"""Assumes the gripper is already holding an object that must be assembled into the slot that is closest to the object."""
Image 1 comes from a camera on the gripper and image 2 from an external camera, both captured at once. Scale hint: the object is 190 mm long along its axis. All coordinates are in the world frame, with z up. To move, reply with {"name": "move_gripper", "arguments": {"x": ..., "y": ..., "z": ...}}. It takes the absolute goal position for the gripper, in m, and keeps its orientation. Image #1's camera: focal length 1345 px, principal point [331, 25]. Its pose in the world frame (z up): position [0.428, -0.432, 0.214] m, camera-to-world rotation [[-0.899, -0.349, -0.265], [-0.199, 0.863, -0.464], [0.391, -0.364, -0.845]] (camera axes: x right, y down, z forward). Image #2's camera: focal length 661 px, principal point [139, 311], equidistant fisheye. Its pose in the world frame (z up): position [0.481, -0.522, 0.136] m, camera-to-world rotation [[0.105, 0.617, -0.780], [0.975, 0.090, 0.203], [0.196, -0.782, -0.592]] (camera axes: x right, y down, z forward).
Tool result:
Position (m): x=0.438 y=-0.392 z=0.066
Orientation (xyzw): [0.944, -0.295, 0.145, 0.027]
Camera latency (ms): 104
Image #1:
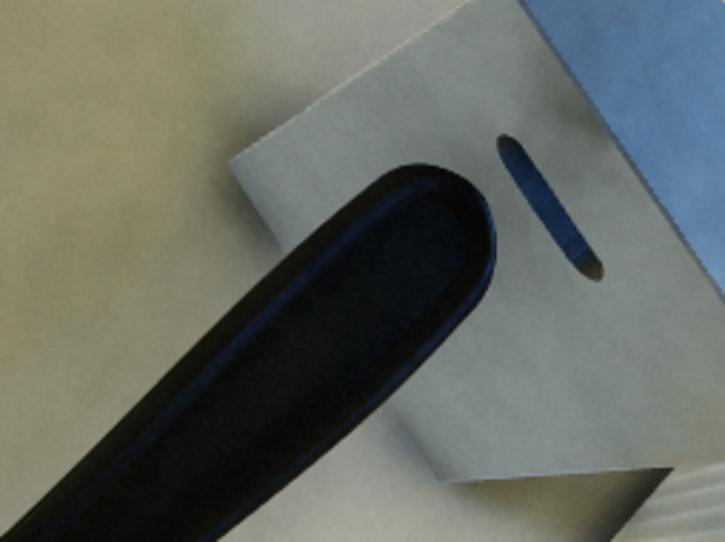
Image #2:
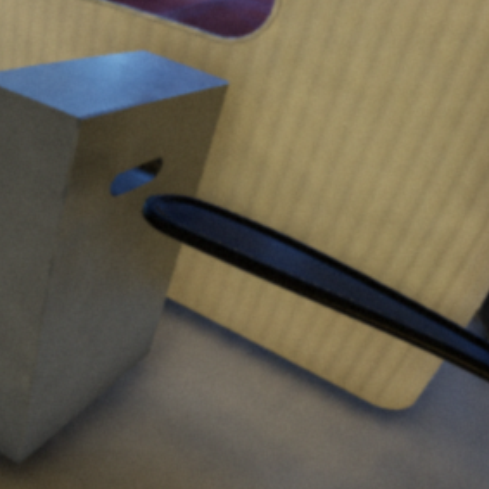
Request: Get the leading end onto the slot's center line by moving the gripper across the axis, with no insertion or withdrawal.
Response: {"name": "move_gripper", "arguments": {"x": 0.433, "y": -0.388, "z": 0.067}}
